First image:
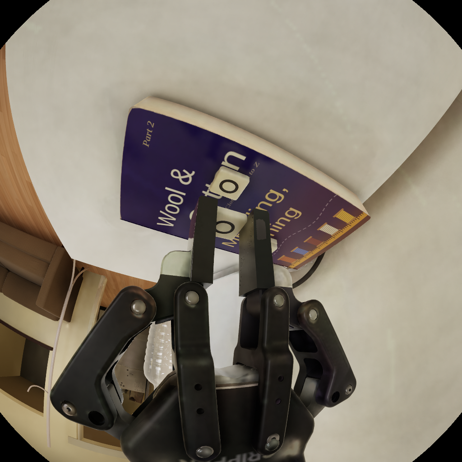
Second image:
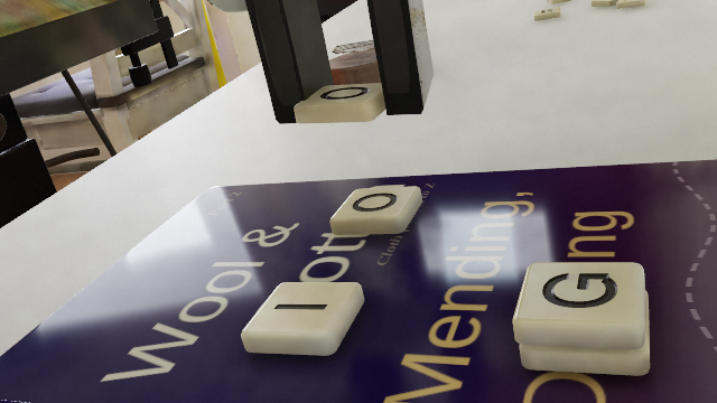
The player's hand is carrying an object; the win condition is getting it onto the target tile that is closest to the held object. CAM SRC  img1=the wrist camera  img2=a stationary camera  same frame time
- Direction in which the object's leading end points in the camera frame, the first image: [-0.04, -0.79, 0.61]
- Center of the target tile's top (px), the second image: [375, 201]
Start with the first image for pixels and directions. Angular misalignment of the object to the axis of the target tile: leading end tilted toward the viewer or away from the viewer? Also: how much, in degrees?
Away, 1°
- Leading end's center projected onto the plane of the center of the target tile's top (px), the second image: [369, 207]
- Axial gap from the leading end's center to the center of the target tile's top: 25.3 mm
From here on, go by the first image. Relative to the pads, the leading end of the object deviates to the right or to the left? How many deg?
Unclear from this view: probably between 25° left and 5° right. A closer look or another angle would help.
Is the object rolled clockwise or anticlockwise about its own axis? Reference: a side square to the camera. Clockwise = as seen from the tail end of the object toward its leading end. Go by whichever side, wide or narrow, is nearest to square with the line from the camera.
Clockwise
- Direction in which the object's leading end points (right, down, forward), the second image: [0.13, 0.92, 0.37]
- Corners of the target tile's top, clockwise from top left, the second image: [353, 187], [422, 184], [399, 218], [326, 220]
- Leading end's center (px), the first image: [223, 221]
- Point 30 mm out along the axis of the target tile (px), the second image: [350, 87]
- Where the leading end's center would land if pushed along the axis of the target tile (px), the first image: [226, 189]
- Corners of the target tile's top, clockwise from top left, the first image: [220, 169], [250, 181], [236, 201], [208, 191]
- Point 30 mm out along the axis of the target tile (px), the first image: [226, 225]
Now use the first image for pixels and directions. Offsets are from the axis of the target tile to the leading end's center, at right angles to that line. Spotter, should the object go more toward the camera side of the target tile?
Yes
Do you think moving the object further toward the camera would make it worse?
No
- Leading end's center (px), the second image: [347, 111]
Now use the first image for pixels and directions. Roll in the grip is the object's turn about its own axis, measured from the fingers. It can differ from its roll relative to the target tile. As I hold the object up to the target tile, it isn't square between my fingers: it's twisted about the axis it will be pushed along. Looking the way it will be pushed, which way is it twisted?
Clockwise
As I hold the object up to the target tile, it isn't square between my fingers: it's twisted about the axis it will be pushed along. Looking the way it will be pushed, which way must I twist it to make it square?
Counterclockwise
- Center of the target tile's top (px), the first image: [229, 186]
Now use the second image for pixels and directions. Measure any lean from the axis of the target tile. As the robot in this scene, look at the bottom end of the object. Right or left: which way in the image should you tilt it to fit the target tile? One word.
right
